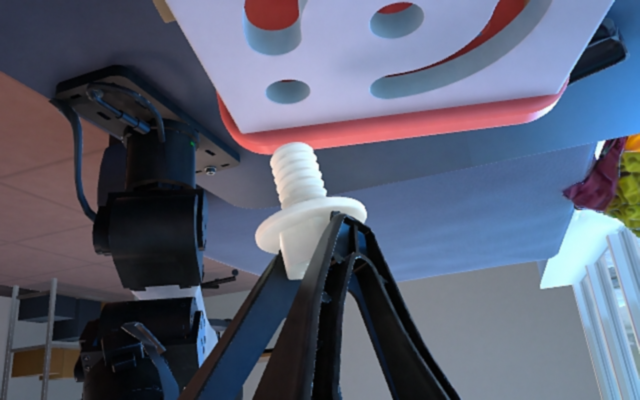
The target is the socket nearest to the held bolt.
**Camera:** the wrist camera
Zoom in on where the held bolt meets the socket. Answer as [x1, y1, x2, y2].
[120, 0, 470, 350]
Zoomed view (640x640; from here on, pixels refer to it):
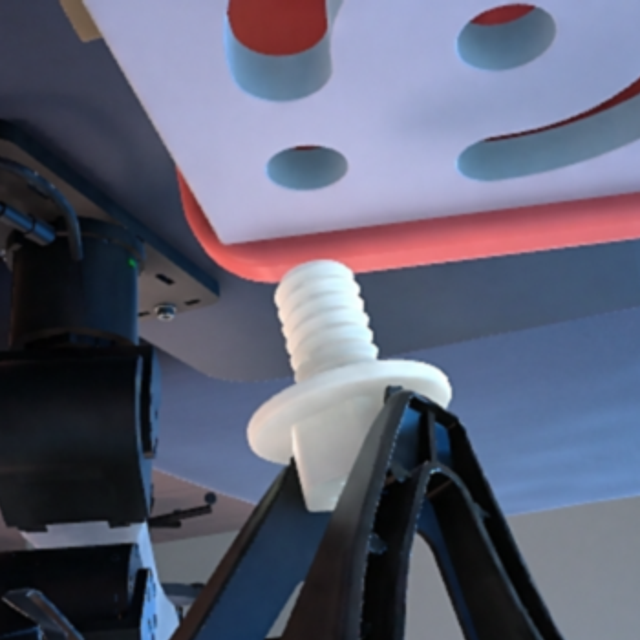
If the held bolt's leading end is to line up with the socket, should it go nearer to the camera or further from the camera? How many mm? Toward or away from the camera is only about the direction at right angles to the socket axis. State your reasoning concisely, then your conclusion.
Leading end at x=313, y=276, socket at x=307, y=168
Gap along the axis ≈ 26.7 mm
Pushed straight in, it lands at x=302, y=142
Its miss has a component of 26.8 px nearer to the camera
Scale that way ≈ 3.01 px/mm
Offset = 26.8 / 3.01 = 8.9 mm
So: further, 8.9 mm
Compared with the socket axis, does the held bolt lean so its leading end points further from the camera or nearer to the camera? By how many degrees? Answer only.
further, 5°
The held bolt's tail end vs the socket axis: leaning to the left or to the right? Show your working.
Leading end at x=313, y=276
30 mm back along its center line: x=356, y=437
If it were straight, that would be at x=326, y=447
The difference has a component of 31.1 px to the right
At about 6.34 px/mm, that's 31.1 / 6.34 = 4.9 mm
Its tail end leans asin(4.9 / 30) = 9° that way, so its leading end points to the left
So: right
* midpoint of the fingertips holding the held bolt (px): x=369, y=446
